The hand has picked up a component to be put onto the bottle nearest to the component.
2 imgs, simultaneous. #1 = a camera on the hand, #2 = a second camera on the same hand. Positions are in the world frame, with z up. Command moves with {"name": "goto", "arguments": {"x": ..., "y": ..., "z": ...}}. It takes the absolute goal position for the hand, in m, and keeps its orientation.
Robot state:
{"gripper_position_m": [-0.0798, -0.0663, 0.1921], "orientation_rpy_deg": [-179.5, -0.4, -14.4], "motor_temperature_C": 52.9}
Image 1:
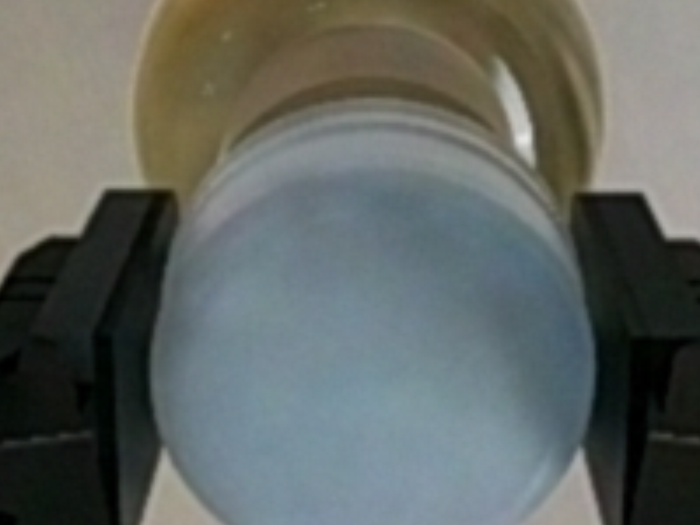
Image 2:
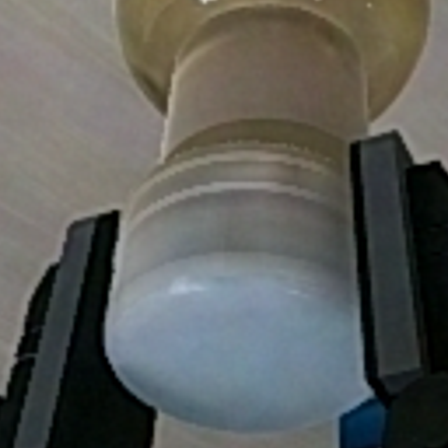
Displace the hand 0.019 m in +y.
{"name": "goto", "arguments": {"x": -0.0798, "y": -0.0473, "z": 0.1921}}

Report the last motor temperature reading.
52.9 C

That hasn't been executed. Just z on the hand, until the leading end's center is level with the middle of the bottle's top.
{"name": "goto", "arguments": {"x": -0.0798, "y": -0.0663, "z": 0.1829}}
